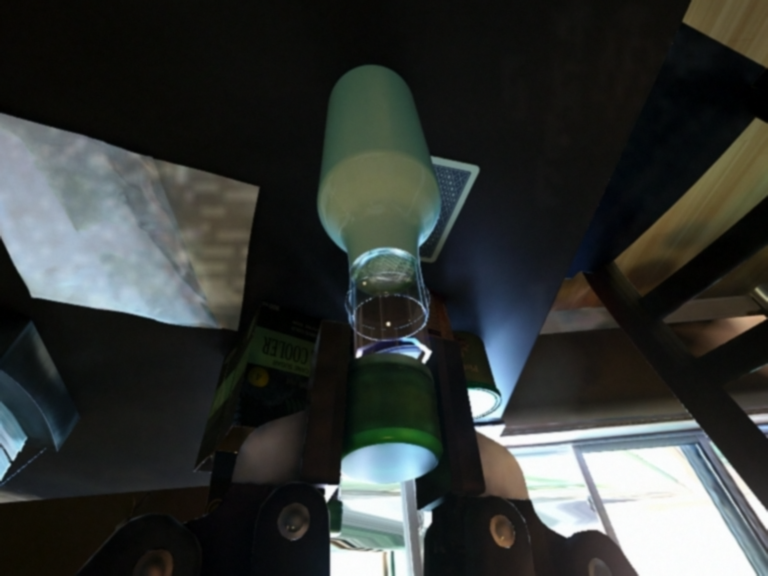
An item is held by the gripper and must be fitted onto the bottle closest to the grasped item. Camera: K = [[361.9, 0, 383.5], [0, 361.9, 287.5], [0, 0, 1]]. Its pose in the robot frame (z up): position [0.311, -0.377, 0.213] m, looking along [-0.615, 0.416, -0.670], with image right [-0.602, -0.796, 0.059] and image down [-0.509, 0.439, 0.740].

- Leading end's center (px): [382, 382]
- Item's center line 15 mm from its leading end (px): [386, 439]
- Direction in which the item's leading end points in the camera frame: [-0.05, -0.66, 0.74]
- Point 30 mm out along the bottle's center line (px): [403, 483]
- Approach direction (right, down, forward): [-0.06, -0.74, 0.67]
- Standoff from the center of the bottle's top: 5.5 mm
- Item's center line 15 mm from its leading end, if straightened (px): [386, 442]
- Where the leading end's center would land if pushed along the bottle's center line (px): [381, 363]
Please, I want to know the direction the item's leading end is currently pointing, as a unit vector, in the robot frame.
[-0.09, 0.06, -0.99]
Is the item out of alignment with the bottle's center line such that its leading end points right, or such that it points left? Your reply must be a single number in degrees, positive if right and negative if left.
0
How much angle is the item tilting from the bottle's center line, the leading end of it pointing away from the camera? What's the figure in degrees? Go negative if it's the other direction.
6
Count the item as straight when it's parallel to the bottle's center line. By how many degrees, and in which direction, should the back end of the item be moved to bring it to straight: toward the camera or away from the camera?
6°, away from the camera
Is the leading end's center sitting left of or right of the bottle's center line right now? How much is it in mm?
2.9 mm left
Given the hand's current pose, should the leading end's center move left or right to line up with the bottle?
Right
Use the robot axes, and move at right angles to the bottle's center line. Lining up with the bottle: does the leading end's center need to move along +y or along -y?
-y
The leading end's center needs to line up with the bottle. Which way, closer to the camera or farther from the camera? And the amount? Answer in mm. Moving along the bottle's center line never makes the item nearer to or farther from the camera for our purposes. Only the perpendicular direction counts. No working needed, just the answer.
2.2 mm closer
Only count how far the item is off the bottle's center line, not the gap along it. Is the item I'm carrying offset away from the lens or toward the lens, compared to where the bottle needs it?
It's offset away from the lens.
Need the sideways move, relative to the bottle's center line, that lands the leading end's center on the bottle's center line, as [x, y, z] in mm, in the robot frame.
[0.2, -3.7, 0.0]
